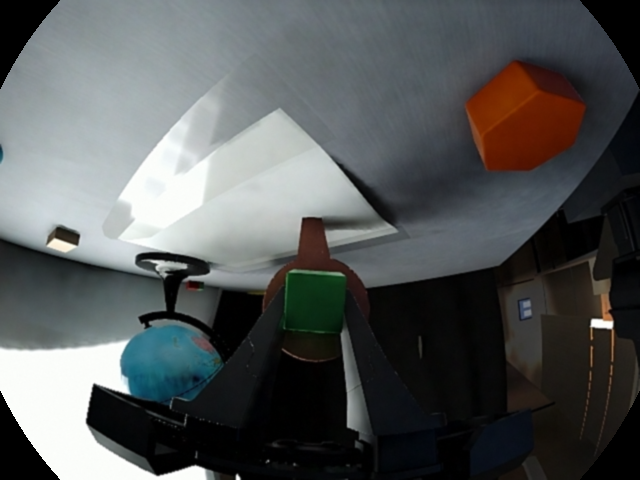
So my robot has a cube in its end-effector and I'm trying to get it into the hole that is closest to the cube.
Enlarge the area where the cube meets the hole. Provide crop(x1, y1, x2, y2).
crop(260, 240, 380, 360)
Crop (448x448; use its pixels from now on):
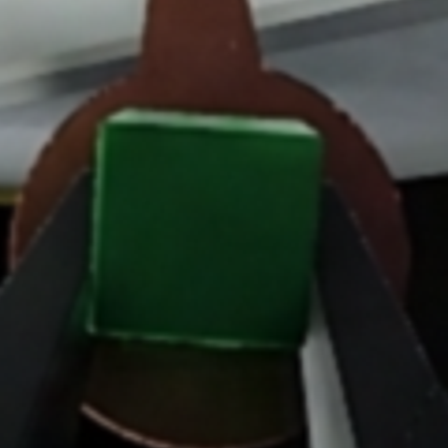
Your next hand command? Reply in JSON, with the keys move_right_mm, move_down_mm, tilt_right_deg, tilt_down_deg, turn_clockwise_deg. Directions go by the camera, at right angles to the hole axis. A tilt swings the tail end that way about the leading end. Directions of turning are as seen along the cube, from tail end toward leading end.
{"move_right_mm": 0.3, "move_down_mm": 7.3, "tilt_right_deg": 1, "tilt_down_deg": -13, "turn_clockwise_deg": -7}
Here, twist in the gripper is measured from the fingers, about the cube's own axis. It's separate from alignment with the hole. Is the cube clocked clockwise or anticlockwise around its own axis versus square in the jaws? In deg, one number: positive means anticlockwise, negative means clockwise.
-1
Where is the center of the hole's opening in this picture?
(209, 255)
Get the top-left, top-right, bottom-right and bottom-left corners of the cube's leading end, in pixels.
(123, 109), (304, 121), (290, 296), (112, 284)
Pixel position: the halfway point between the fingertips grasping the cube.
(216, 187)
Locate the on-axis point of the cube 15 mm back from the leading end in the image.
(206, 221)
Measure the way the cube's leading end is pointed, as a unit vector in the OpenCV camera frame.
[0.00, 0.07, 1.00]
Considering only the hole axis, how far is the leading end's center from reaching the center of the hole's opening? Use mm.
Unclear from nearly end-on: about 3 to 18 mm. A look from the side would settle it.
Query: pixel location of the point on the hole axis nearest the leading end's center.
(209, 253)
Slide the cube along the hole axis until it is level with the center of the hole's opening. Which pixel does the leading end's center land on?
(207, 208)
